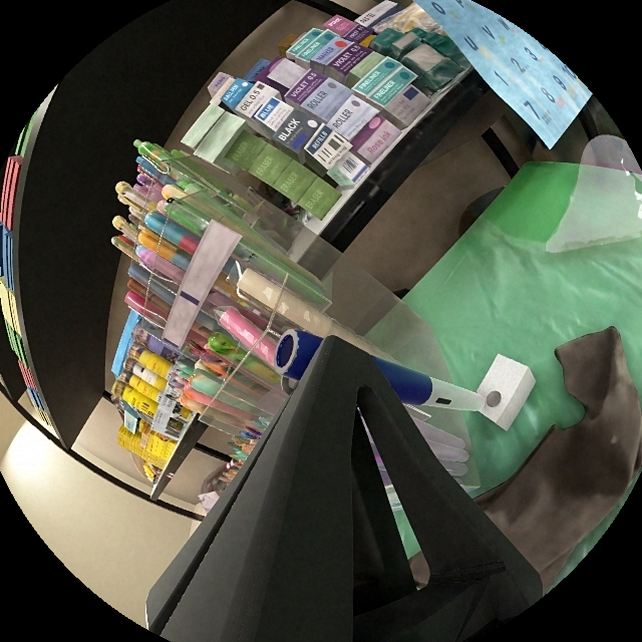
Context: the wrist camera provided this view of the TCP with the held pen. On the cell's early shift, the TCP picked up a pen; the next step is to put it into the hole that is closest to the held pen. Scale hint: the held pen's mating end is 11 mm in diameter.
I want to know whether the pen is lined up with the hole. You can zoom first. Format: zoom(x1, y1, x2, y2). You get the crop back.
zoom(420, 340, 530, 450)
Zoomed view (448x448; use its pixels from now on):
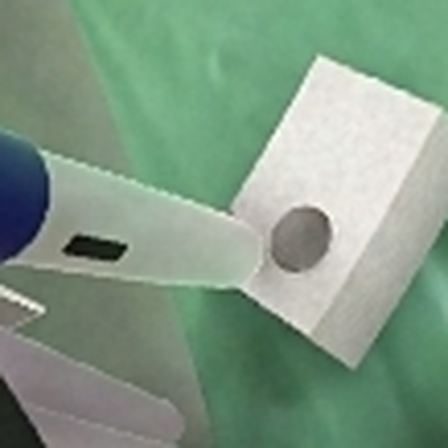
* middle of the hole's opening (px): [300, 238]
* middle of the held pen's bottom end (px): [239, 255]
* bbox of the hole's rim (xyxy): [269, 205, 332, 272]
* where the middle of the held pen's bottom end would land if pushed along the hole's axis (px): [278, 285]

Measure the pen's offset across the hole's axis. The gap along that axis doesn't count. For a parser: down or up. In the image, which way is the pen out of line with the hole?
down

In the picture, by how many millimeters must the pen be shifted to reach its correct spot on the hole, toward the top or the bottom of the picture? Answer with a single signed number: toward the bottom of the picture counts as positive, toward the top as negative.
-4.9 mm

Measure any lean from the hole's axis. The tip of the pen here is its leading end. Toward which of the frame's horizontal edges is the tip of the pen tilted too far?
Toward the top edge

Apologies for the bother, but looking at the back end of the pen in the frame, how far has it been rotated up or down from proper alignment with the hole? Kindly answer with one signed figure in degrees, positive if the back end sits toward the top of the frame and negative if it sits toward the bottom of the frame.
-14°

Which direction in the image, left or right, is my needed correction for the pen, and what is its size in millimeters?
Right, 7.4 mm
